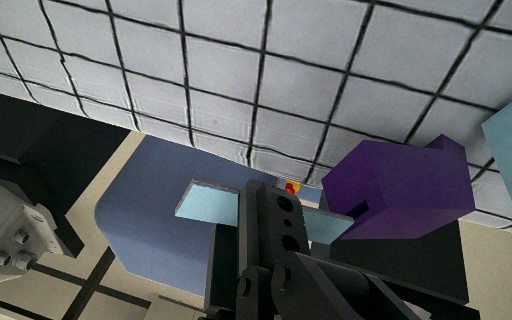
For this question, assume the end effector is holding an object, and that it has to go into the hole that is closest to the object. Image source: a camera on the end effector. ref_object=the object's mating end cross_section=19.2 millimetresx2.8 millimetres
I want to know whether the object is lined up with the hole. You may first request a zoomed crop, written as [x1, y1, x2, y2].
[180, 50, 450, 320]
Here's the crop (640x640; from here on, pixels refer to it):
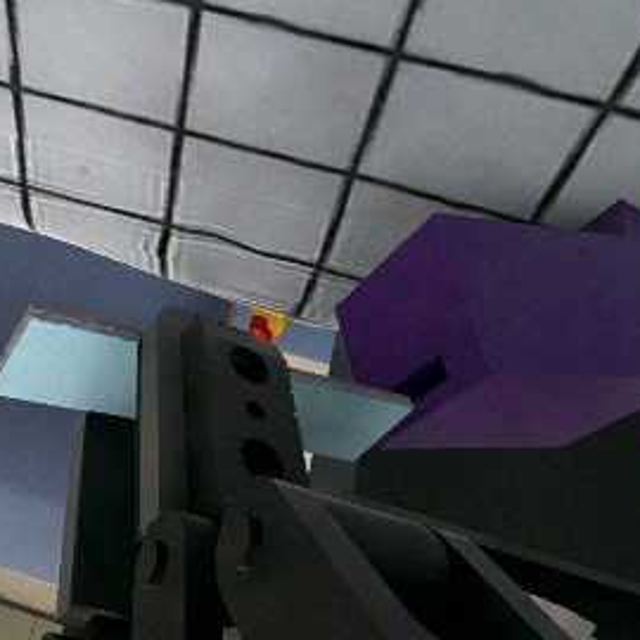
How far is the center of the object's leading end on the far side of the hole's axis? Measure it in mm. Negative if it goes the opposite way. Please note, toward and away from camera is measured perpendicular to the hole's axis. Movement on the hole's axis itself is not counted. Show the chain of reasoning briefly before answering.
Leading end at [380, 430], hole at [411, 388]
Gap along the axis ≈ 8.9 mm
Pushed straight in, it lands at [417, 429]
Its miss has a component of 3.5 px towards the camera
Scale that way ≈ 3.28 px/mm
Offset = 3.5 / 3.28 = 1.1 mm
Answer: -1.1
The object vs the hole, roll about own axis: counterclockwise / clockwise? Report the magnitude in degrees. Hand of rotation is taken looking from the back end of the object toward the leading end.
12 degrees counterclockwise
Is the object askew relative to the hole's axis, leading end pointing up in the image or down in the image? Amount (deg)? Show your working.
Leading end at [380, 430]
50 mm back along its center line: [156, 381]
If it were straight, that would be at [141, 430]
The difference has a component of 49.4 px up in the image
At about 5.97 px/mm, that's 49.4 / 5.97 = 8.3 mm
Its back end leans asin(8.3 / 50) = 10° that way, so its leading end points down in the image
Answer: 10 degrees down
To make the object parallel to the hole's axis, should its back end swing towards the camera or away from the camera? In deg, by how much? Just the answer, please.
5 degrees away
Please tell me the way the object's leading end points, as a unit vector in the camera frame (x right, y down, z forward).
[0.87, 0.26, 0.43]
